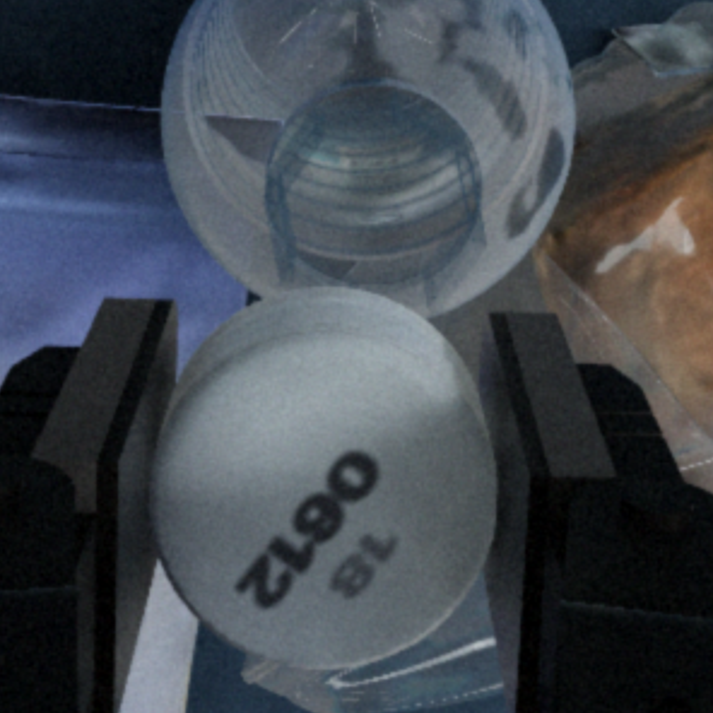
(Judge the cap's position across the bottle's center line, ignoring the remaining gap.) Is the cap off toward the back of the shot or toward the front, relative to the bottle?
Toward the back
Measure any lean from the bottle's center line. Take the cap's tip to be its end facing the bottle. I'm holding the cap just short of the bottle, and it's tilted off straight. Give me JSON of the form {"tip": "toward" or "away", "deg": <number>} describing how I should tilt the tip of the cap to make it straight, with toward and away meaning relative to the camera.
{"tip": "toward", "deg": 5.0}
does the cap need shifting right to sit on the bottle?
yes
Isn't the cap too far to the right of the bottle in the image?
No
